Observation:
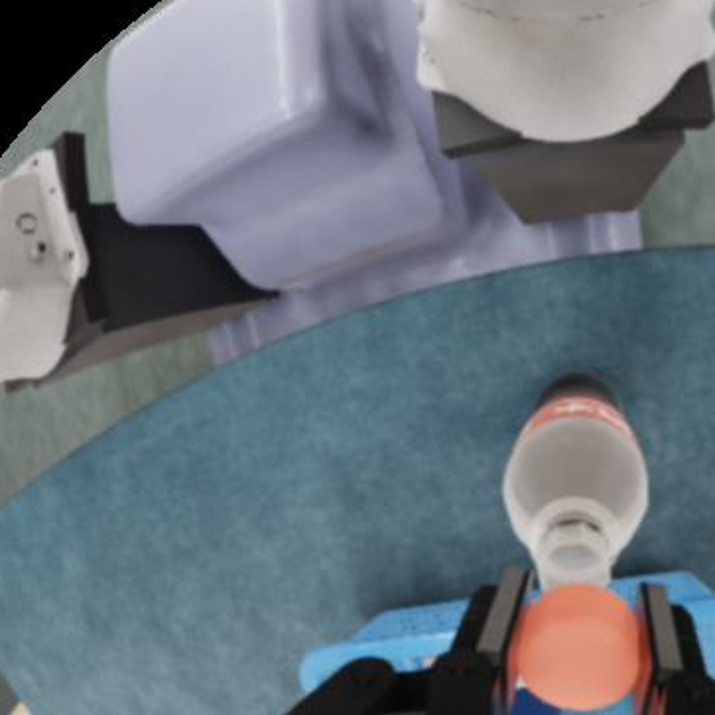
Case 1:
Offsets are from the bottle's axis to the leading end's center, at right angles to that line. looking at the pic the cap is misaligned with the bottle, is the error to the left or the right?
to the right
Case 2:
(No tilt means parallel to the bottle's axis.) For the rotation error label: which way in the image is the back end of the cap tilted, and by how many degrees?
Left, 4°
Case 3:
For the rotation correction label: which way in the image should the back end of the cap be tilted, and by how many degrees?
Right, 4°
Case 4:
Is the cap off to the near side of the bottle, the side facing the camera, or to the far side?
near
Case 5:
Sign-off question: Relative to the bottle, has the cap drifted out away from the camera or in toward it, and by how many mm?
In toward the camera, 2 mm
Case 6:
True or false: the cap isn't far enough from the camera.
True
